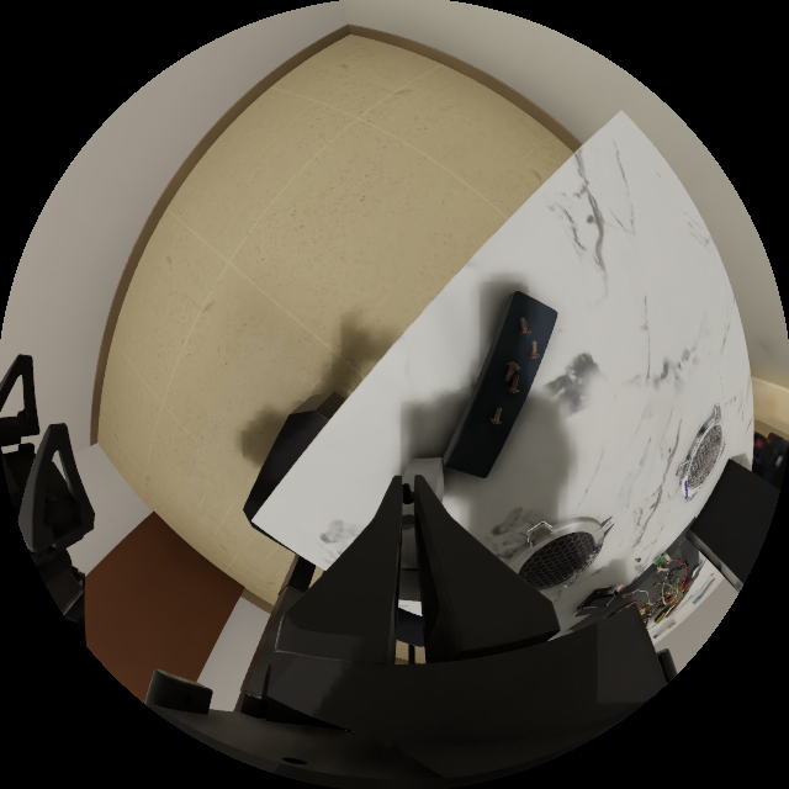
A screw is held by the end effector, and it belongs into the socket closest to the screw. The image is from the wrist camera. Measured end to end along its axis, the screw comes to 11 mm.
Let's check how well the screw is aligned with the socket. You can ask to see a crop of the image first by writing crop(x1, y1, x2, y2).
crop(330, 460, 460, 590)
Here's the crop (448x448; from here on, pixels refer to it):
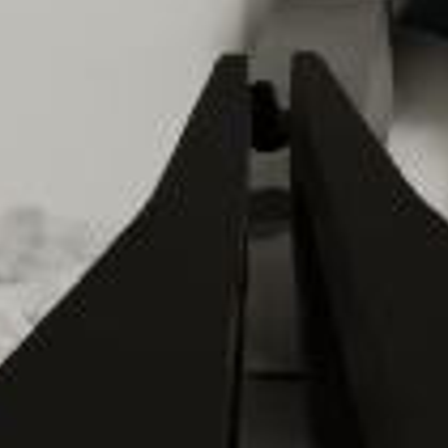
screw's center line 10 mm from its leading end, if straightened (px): [259, 69]
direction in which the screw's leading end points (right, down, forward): [0.15, 0.82, 0.56]
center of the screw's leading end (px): [270, 135]
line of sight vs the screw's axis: 34°
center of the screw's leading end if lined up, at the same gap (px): [243, 107]
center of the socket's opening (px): [262, 212]
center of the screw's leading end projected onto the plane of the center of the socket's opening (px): [287, 243]
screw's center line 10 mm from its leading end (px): [260, 88]
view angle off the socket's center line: 49°
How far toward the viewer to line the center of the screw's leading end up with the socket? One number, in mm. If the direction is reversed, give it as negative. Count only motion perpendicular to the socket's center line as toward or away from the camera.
-7.2
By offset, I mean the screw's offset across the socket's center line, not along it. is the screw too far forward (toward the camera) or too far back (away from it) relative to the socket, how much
too far forward, 7.2 mm
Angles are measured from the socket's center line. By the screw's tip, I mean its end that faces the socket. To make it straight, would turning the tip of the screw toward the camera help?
Yes
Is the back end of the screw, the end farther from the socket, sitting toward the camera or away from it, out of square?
Toward the camera
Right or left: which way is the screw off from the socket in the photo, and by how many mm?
Right, 2.7 mm
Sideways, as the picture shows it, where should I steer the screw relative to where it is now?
Further left
